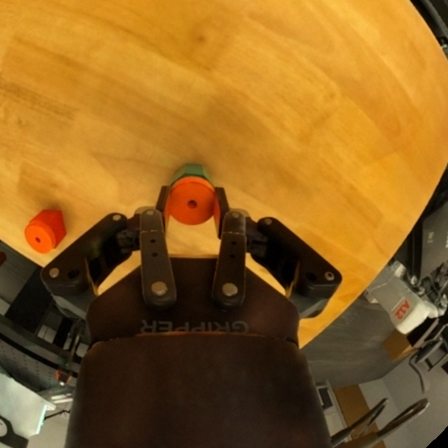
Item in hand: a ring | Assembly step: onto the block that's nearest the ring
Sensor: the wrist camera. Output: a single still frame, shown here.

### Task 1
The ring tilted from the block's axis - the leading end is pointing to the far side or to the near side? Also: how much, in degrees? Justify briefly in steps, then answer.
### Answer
If it were straight, the ring would be seen about 22° from end-on
It's seen about 28° from end-on
Its back end leans 28 - 22 = 6° to the far side, so its leading end points to the near side
Final answer: 6 deg to the near side

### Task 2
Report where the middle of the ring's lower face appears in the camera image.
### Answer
x=192, y=198

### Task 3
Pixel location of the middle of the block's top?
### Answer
x=192, y=195

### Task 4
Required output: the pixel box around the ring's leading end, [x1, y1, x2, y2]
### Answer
[168, 176, 216, 218]

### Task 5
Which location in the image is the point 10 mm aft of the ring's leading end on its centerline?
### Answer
x=192, y=205

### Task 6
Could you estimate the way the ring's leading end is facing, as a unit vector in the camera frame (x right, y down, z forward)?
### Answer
[-0.04, -0.47, 0.88]

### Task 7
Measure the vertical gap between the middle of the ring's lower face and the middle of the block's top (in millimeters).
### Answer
12.6

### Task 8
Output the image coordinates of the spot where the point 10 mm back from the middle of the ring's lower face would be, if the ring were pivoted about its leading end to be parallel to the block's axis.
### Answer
x=192, y=203

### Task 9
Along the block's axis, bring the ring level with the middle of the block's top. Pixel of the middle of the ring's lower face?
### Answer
x=192, y=192
